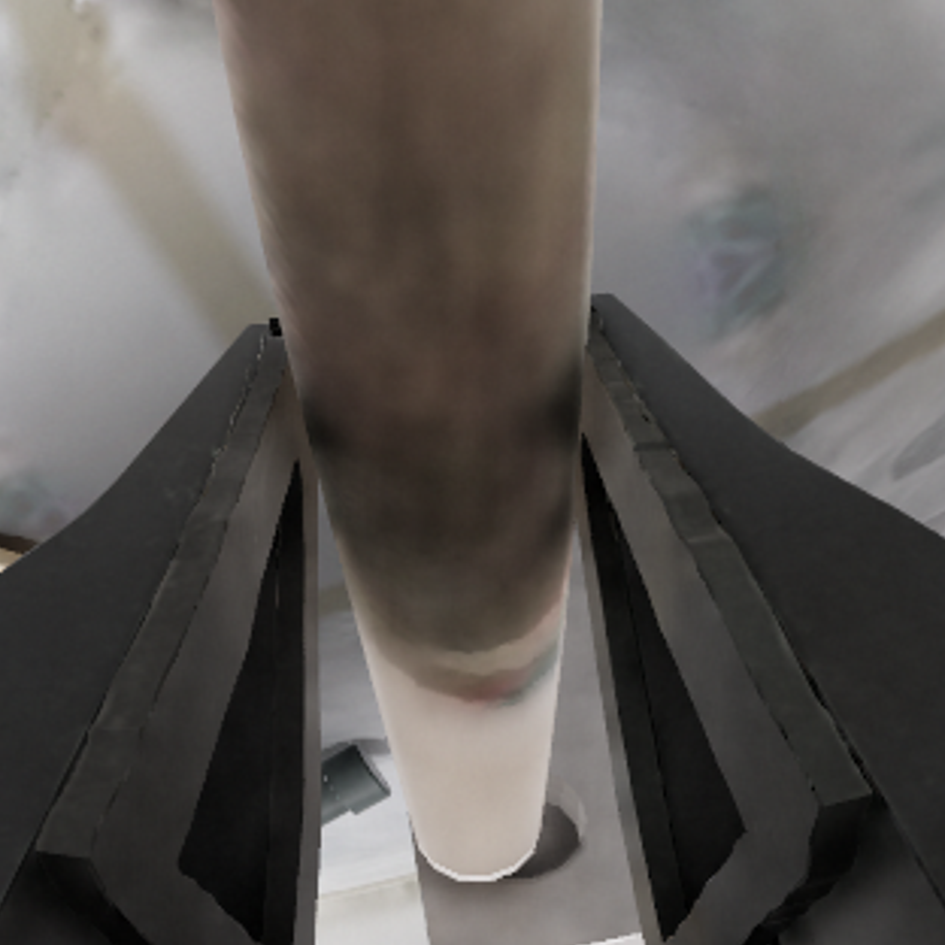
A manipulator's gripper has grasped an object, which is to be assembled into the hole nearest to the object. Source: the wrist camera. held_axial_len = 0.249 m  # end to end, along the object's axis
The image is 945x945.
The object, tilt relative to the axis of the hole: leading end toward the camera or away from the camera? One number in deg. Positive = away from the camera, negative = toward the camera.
0
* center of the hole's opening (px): [520, 822]
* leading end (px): [477, 827]
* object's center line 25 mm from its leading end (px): [471, 796]
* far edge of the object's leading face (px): [473, 774]
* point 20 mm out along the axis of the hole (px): [519, 797]
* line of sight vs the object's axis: 15 degrees

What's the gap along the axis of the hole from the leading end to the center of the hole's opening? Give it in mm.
Can't tell exactly at this size: about 0 to 12 mm. A closer look would settle it.
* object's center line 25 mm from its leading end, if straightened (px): [472, 796]
